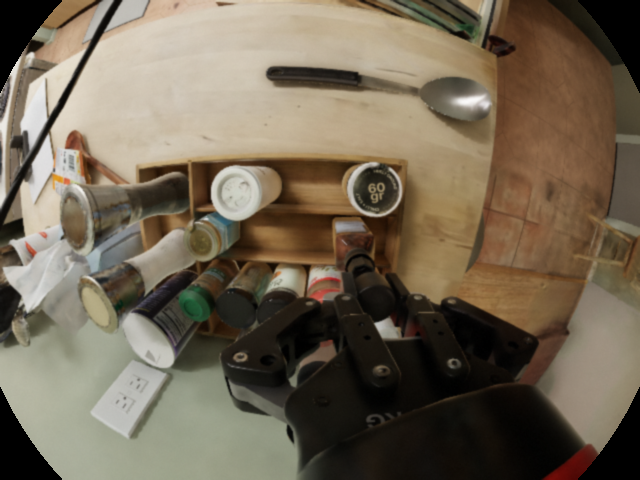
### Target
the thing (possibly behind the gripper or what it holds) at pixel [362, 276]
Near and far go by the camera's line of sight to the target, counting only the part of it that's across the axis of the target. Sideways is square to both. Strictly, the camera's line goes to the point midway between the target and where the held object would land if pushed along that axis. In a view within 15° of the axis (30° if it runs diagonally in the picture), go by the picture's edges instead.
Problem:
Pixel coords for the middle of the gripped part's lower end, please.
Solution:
[369, 289]
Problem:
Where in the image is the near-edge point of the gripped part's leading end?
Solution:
[363, 273]
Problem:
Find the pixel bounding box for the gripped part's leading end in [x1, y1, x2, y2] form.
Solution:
[350, 271, 388, 306]
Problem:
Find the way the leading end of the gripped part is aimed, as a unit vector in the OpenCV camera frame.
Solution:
[0.02, -0.27, 0.96]
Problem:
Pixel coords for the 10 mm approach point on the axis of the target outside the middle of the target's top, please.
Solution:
[364, 282]
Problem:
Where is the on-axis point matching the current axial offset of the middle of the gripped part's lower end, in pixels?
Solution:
[368, 295]
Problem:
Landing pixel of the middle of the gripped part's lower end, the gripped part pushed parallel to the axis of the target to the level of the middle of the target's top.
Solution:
[363, 271]
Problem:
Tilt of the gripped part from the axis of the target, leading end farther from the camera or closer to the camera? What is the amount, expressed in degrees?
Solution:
0°
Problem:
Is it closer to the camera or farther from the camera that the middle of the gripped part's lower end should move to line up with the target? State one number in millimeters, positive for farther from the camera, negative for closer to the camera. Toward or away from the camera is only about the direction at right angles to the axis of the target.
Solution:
3.8
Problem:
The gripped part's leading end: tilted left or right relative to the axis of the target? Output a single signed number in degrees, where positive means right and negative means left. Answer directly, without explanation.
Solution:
0
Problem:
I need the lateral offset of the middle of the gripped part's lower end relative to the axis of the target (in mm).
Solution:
4.1 mm
